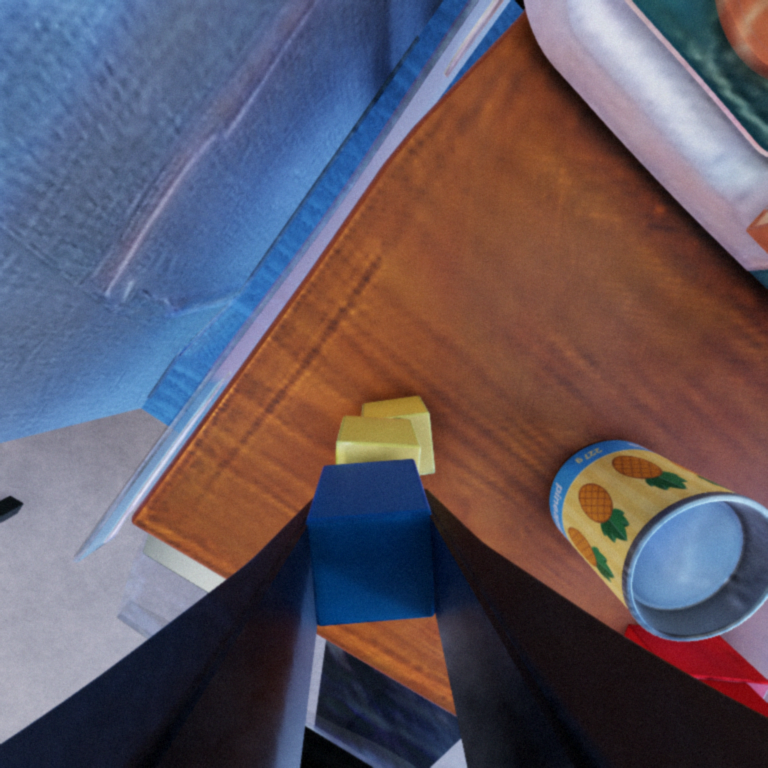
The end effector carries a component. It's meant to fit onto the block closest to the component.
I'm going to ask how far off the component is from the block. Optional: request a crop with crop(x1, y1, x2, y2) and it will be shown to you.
crop(270, 400, 470, 600)
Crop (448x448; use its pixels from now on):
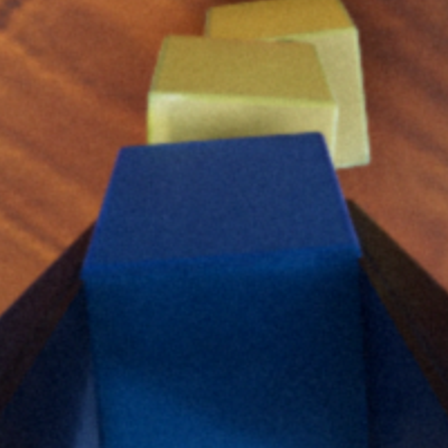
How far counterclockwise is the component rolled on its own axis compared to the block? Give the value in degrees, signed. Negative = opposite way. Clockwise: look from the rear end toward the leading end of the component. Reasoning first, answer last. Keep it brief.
Across its leading end, its midline runs from (127, 241) to (328, 225)
Matched to the block, that would run from (127, 231) to (328, 234)
So it's rolled about 6° counterclockwise
=> 6
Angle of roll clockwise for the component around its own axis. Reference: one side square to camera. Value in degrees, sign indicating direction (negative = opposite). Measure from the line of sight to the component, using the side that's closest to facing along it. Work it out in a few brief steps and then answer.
Across its leading end, its midline runs from (127, 241) to (328, 225)
Square to the camera, that would run from (127, 236) to (328, 230)
So it's rolled about 3° counterclockwise
=> -3
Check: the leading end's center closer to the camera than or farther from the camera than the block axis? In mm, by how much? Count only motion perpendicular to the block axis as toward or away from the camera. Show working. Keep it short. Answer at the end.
Leading end at (228, 233), block at (239, 190)
Gap along the axis ≈ 8.7 mm
Pushed straight on, it lands at (228, 201)
Its miss has a component of 10.5 px farther from the camera
Scale that way ≈ 5.91 px/mm
Offset = 10.5 / 5.91 = 1.8 mm
=> Farther, 1.8 mm
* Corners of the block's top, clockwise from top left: (146, 93), (340, 98), (326, 281), (143, 278)
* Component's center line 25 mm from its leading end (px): (230, 357)
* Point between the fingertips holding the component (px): (219, 228)
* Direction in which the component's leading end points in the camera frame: [-0.04, -0.20, 0.98]
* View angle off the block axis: 29°
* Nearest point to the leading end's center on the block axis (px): (241, 221)
